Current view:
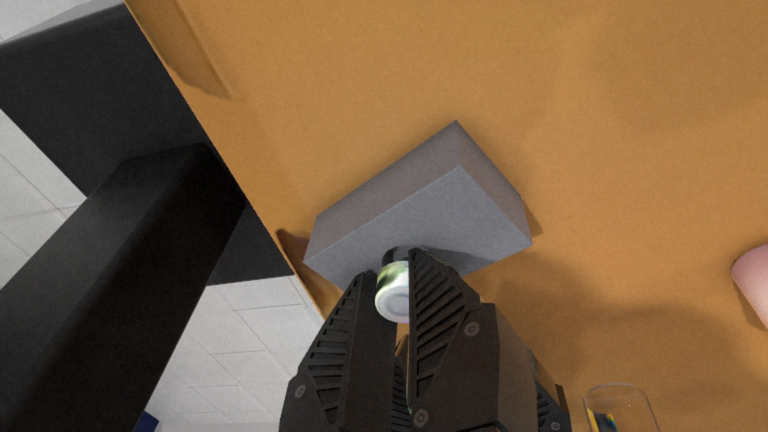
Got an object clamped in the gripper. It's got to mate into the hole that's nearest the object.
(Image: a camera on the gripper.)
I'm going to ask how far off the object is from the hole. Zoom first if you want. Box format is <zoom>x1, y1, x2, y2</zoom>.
<zoom>340, 240, 450, 350</zoom>
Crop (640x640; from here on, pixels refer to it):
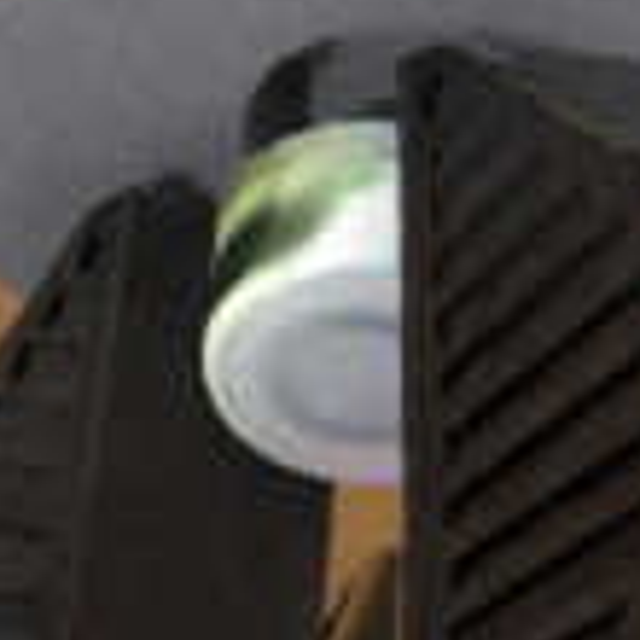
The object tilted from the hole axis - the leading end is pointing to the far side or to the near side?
Far side
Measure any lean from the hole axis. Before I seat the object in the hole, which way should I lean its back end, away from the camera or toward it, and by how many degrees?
Away from the camera, by 6 degrees.
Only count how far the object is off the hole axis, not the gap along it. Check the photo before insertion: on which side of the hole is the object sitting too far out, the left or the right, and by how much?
The left, 2 mm
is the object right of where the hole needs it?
no
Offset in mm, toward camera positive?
-6 mm
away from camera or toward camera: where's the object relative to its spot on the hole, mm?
away from camera, 6 mm
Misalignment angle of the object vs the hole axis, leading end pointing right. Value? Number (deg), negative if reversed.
-1
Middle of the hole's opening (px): (406, 140)
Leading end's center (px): (375, 225)
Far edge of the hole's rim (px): (400, 243)
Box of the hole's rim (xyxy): [242, 26, 572, 243]
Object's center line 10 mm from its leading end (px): (371, 327)
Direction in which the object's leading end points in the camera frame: [0.07, -0.59, 0.80]
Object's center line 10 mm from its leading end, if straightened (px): (369, 337)
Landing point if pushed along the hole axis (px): (377, 195)
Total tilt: 6°
